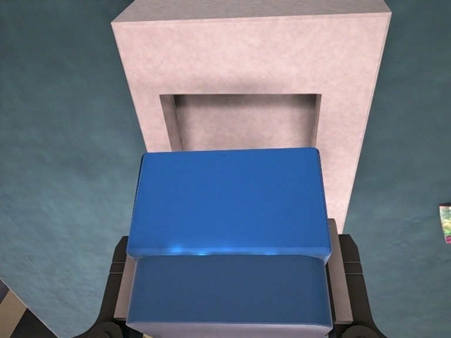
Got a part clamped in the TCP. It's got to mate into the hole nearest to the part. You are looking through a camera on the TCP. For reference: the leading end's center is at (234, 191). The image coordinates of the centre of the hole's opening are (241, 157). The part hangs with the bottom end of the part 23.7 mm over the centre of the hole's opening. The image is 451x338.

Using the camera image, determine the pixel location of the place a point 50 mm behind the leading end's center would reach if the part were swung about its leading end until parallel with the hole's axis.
(217, 300)

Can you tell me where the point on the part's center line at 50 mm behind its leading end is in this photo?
(232, 316)

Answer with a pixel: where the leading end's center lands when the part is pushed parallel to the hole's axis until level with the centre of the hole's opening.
(240, 157)

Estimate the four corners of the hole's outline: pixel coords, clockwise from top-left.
(158, 94), (321, 93), (308, 208), (183, 203)

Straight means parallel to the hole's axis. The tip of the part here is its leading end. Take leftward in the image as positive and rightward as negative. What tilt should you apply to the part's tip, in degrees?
-7°

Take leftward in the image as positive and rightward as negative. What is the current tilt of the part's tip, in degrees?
7°

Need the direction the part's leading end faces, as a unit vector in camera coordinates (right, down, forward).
[0.03, -0.85, 0.53]

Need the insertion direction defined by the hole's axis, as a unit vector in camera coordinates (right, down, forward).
[0.13, -0.66, 0.74]

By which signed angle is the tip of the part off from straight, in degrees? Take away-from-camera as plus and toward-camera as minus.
-16°

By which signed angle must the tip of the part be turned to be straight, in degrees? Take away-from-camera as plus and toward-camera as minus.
+16°

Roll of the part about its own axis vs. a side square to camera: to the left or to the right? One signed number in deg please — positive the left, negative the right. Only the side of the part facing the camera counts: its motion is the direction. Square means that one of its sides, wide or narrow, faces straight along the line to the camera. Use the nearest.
4
